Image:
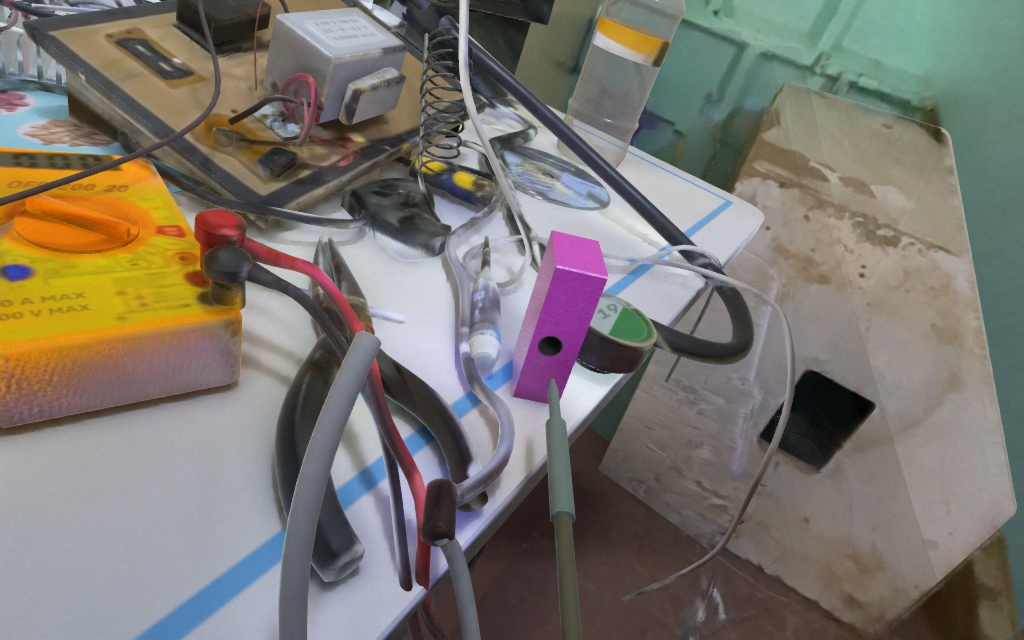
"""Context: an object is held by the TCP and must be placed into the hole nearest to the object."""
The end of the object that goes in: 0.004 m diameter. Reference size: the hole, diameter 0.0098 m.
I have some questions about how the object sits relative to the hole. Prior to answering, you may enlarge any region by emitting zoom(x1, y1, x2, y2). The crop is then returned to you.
zoom(470, 320, 620, 470)
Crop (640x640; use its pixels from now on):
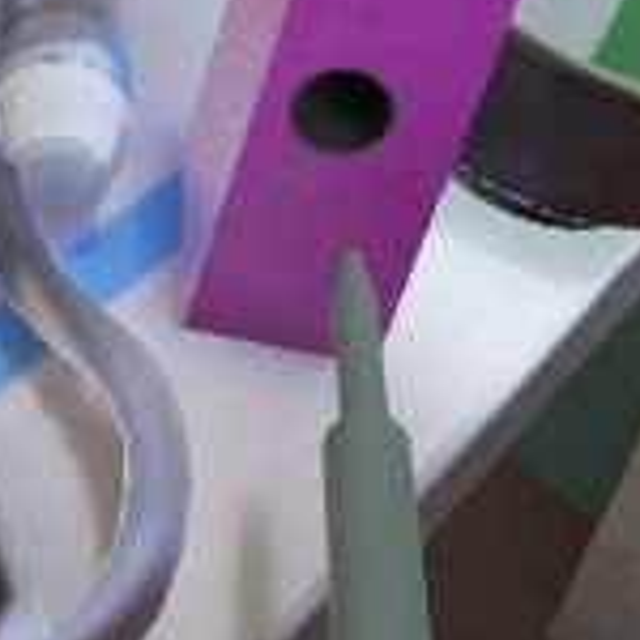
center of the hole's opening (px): x=342, y=112
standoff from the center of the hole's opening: 22.2 mm
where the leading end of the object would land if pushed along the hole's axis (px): x=339, y=112
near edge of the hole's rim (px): x=338, y=72
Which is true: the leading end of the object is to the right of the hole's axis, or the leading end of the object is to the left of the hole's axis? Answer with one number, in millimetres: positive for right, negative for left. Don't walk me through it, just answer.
-0.3
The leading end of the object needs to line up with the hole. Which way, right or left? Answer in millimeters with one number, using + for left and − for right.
-0.3
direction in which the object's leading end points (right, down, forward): [0.02, -0.50, 0.87]
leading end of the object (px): x=351, y=253
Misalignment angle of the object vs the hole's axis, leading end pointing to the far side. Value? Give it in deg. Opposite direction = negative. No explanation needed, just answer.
3
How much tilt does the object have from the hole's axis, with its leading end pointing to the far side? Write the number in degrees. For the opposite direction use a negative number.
3
